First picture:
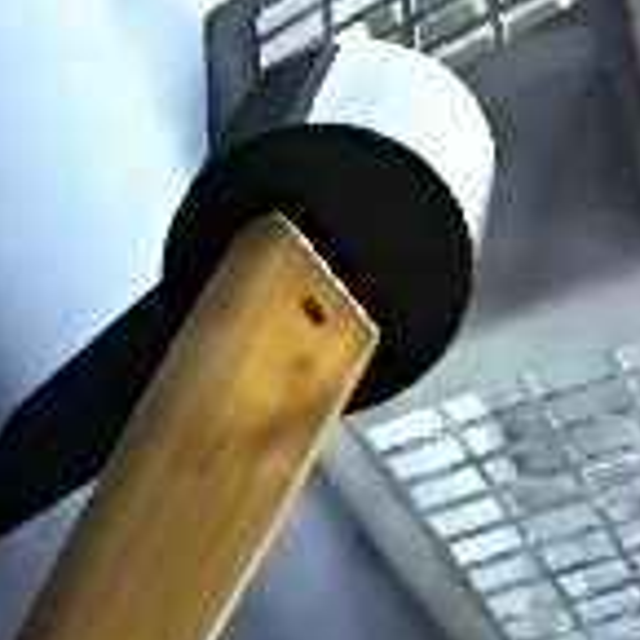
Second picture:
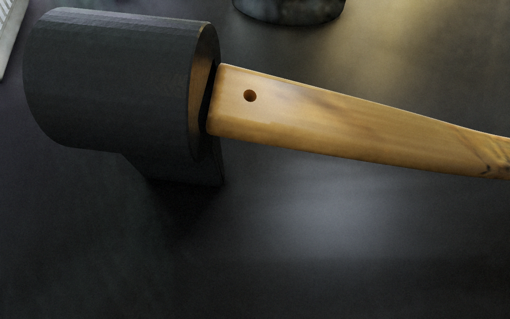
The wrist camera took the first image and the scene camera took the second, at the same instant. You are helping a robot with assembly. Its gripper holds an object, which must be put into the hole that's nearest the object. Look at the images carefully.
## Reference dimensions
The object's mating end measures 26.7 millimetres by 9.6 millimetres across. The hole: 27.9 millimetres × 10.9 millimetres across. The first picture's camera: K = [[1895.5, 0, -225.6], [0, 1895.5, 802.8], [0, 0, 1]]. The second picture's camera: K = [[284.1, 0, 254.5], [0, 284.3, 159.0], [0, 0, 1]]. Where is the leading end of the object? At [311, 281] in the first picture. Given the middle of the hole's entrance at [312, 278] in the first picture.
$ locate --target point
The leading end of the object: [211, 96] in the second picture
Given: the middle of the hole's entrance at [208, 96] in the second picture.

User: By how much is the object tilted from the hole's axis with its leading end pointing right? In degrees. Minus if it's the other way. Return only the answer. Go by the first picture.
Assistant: 4

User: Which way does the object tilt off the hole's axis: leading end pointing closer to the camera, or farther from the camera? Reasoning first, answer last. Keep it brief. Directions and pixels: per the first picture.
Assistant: Leading end at [311, 281]
50 mm back along its center line: [217, 462]
If it were straight, that would be at [259, 417]
The difference has a component of 58.9 px farther from the camera
At about 6.96 px/mm, that's 58.9 / 6.96 = 8.5 mm
Its back end leans asin(8.5 / 50) = 10° that way, so its leading end points closer to the camera
Answer: Closer
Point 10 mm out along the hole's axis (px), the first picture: [303, 302]
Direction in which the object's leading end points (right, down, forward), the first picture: [0.43, -0.66, 0.62]
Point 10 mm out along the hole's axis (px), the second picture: [236, 99]
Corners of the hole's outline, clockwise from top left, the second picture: [214, 55], [217, 77], [201, 139], [196, 120]
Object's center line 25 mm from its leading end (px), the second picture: [281, 110]
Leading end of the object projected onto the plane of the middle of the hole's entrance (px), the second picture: [208, 96]
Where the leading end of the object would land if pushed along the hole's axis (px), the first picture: [312, 278]

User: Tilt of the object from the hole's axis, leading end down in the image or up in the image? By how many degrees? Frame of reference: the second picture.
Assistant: 4 degrees up

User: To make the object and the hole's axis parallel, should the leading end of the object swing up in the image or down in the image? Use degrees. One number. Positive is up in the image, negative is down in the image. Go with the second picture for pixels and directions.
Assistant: -4
